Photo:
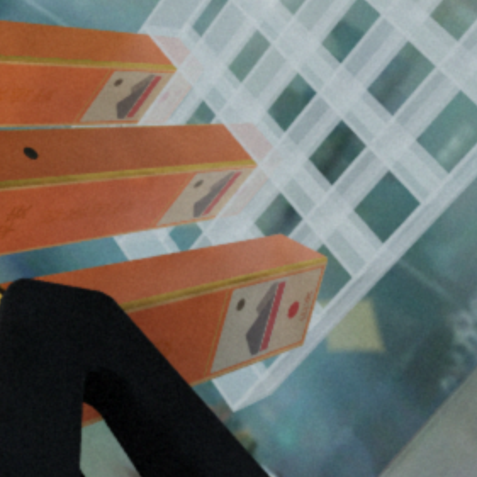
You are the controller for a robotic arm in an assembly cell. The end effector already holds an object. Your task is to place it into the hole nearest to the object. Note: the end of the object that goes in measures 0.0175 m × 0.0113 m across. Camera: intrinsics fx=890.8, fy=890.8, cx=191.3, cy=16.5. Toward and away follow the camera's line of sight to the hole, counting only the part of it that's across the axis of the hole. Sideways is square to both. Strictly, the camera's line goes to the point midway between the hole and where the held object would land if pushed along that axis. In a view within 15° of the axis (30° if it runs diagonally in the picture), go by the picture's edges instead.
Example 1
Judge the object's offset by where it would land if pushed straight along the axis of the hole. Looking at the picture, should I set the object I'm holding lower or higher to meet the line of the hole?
higher

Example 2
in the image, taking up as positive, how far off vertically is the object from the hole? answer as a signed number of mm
-0.7 mm

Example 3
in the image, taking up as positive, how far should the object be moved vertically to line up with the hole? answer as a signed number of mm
+0.7 mm

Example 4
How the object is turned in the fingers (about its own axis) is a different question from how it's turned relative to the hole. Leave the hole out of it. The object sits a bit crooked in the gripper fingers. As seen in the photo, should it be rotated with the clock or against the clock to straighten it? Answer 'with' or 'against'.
with

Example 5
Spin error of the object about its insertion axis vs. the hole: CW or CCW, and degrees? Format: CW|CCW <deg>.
CCW 25

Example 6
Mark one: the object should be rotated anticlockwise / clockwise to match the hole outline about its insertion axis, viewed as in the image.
clockwise

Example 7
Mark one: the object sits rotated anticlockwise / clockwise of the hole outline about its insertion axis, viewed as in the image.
anticlockwise
